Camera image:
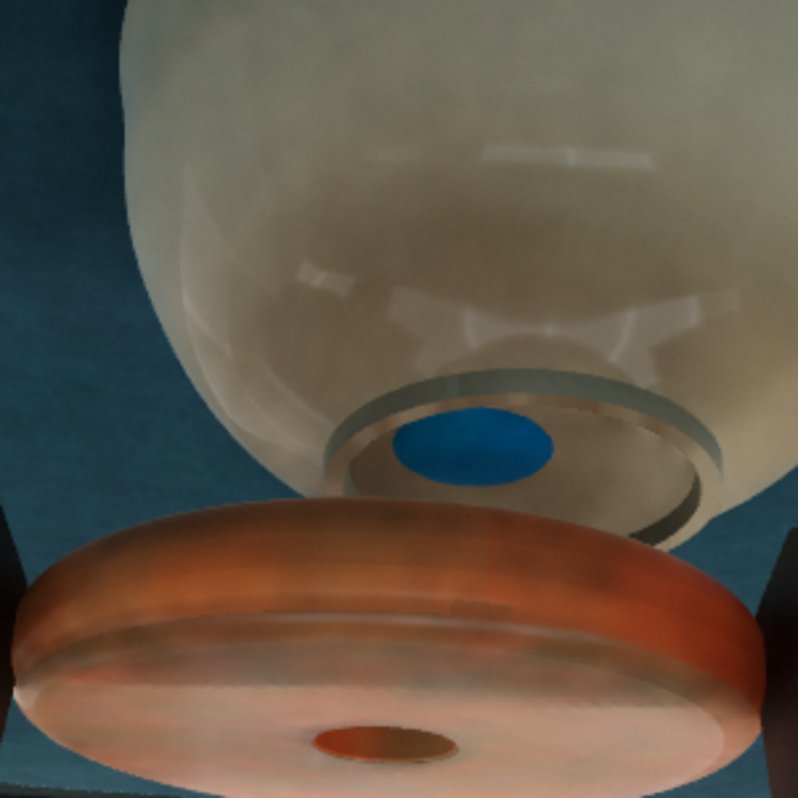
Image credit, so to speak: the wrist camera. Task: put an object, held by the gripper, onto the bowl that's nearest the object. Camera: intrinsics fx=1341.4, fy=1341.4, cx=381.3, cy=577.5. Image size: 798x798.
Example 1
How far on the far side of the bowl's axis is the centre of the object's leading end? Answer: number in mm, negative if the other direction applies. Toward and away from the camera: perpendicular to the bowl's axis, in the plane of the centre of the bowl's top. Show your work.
Leading end at (390, 636), bowl at (519, 498)
Gap along the axis ≈ 20.1 mm
Pushed straight on, it lands at (399, 490)
Its miss has a component of 3.4 px toward the camera
Scale that way ≈ 3.63 px/mm
Offset = 3.4 / 3.63 = 0.9 mm
Final answer: -0.9
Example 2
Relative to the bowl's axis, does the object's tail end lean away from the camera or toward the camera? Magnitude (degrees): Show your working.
Leading end at (390, 636)
10 mm back along its center line: (386, 715)
If it were straight, that would be at (385, 714)
The difference has a component of 1.2 px away from the camera
At about 2.65 px/mm, that's 1.2 / 2.65 = 0.5 mm
Its tail end leans asin(0.5 / 10) = 3° that way, so its leading end points toward the camera
Final answer: away, 3 degrees
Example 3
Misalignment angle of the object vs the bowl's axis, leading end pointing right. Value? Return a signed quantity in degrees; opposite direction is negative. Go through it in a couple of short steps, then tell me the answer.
Leading end at (390, 636)
10 mm back along its center line: (386, 715)
If it were straight, that would be at (385, 714)
The difference has a component of 1.3 px right
At about 8.38 px/mm, that's 1.3 / 8.38 = 0.2 mm
Its tail end leans asin(0.2 / 10) = 1° that way, so its leading end points left
Final answer: -1
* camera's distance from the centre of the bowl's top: 17.3 cm
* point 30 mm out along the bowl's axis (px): (514, 722)
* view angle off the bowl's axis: 62 degrees
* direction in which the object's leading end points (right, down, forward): [0.04, -0.93, 0.36]
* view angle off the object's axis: 71 degrees
